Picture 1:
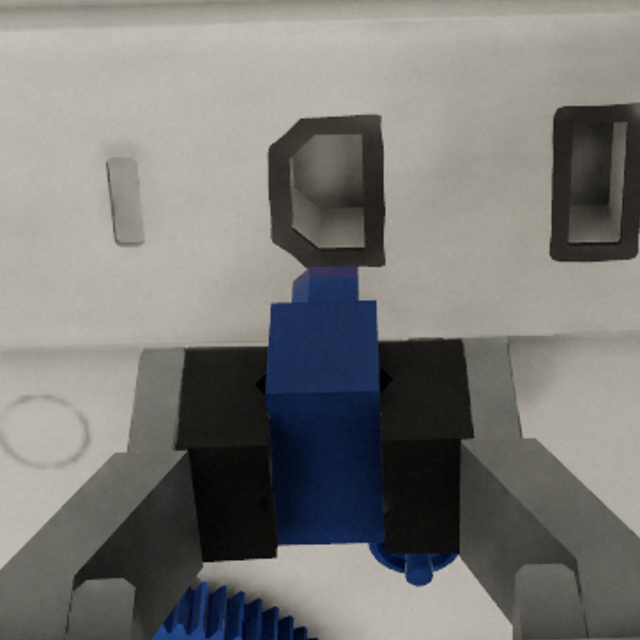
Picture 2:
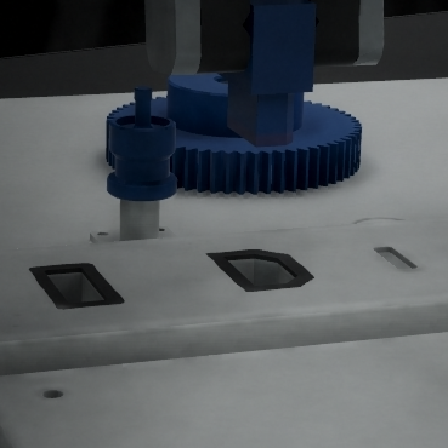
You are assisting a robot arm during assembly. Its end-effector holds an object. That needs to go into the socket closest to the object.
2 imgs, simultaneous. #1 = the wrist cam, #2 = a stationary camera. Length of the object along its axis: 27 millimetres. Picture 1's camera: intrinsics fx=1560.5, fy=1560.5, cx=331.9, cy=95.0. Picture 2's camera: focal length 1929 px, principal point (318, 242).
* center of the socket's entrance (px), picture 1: (327, 194)
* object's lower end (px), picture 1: (327, 323)
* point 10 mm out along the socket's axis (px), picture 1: (327, 233)
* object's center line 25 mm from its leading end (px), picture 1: (326, 460)
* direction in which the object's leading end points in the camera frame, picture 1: [0.00, -0.46, 0.89]
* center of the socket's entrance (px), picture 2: (263, 269)
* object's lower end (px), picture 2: (261, 135)
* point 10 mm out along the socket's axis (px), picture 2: (264, 218)
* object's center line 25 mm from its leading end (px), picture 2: (264, 4)
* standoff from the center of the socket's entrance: 25.4 mm
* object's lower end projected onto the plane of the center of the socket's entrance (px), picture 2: (257, 263)
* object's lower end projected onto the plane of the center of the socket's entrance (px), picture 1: (327, 216)

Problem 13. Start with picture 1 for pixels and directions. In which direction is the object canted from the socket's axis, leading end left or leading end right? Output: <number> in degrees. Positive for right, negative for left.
0

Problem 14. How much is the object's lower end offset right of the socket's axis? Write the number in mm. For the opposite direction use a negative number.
0.1

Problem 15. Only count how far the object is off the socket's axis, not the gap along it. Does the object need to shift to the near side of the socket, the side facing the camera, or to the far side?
near

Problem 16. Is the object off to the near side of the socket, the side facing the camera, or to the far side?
far

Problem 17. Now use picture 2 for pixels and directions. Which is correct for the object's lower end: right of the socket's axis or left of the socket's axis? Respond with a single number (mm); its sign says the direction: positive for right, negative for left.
-1.1

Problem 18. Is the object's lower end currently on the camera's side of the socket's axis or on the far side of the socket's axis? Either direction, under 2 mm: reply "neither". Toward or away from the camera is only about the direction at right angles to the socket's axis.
far side
